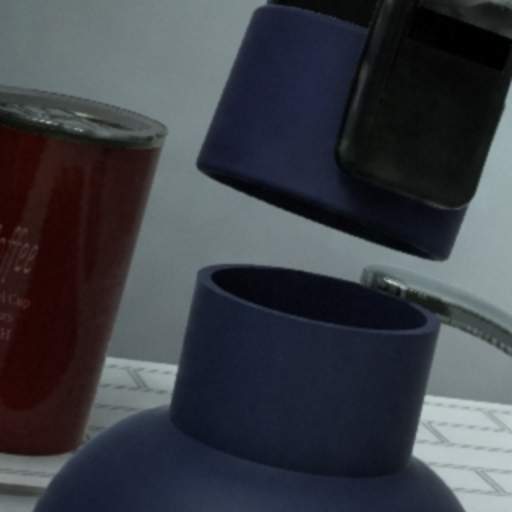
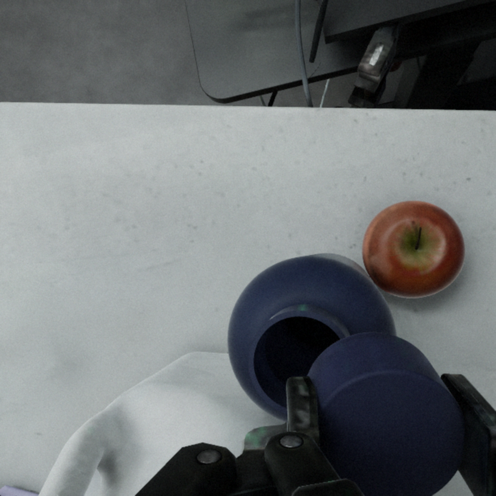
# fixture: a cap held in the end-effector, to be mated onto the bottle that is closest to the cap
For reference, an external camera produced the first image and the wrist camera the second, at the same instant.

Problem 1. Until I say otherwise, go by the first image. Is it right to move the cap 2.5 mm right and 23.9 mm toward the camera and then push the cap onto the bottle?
Not yet. Tilt the cap's rear end 9° left and 13° toward the camera, pivoting on its leading end. Then make that move, and push it straight on.
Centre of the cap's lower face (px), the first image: (320, 216)
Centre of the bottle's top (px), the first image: (319, 297)
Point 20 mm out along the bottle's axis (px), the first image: (348, 165)
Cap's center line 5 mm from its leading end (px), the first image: (331, 186)
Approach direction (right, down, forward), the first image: [-0.22, 0.96, 0.15]
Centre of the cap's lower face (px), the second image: (369, 393)
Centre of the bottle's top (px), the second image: (300, 363)
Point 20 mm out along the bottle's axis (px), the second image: (294, 377)
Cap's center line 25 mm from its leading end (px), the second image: (386, 437)
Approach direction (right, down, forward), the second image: [0.19, 0.00, 0.98]
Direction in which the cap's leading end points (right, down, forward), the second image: [0.04, -0.22, 0.97]
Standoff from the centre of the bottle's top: 8.0 mm
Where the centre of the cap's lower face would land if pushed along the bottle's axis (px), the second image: (368, 386)
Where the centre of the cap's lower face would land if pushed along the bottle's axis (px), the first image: (310, 265)
